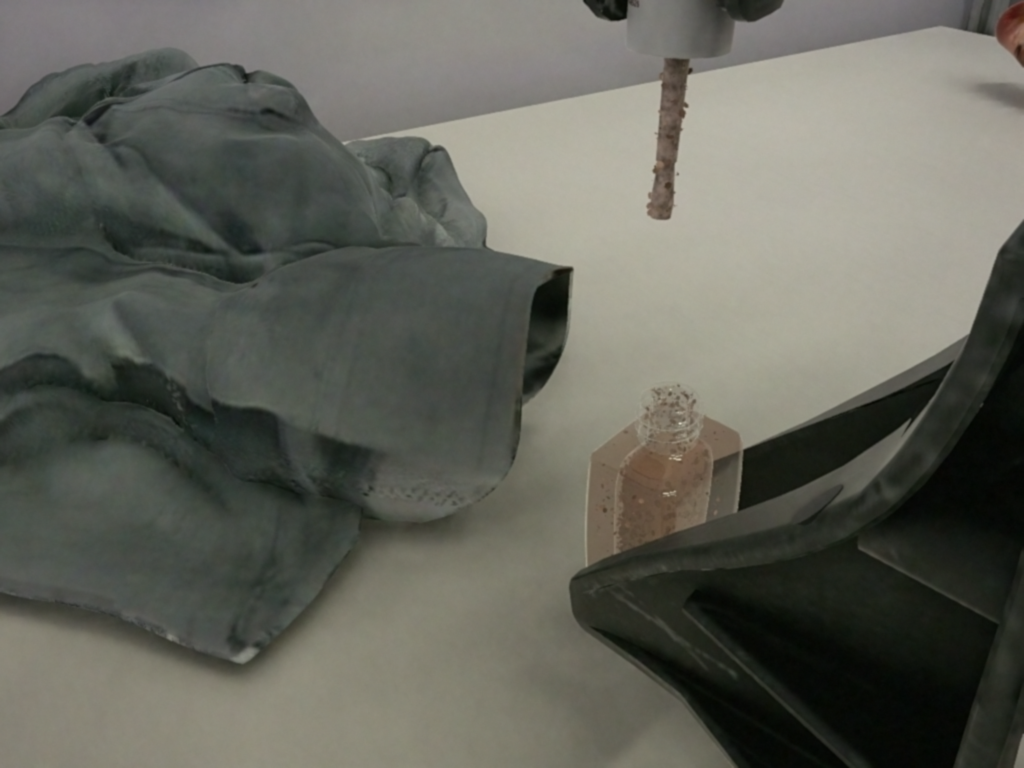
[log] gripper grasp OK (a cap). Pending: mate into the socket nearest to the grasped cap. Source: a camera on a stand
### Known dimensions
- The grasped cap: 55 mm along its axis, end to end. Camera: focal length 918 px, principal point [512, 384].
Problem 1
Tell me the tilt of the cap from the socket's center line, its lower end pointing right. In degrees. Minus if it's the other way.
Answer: -3
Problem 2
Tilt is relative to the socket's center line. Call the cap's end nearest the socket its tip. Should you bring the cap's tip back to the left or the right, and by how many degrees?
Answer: The right, 3°
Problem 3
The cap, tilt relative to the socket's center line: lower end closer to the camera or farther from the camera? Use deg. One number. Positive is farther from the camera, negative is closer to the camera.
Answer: -3
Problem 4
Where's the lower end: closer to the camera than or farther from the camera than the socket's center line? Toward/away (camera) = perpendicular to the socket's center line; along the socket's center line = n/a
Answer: Closer
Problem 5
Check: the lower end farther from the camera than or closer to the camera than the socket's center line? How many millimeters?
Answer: 4.0 mm closer
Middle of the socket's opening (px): [670, 396]
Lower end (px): [658, 220]
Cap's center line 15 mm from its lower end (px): [668, 121]
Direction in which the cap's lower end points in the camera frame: [-0.02, 0.86, 0.51]
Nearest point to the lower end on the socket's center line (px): [683, 210]
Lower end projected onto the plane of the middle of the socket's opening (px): [648, 407]
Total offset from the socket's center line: 5.5 mm
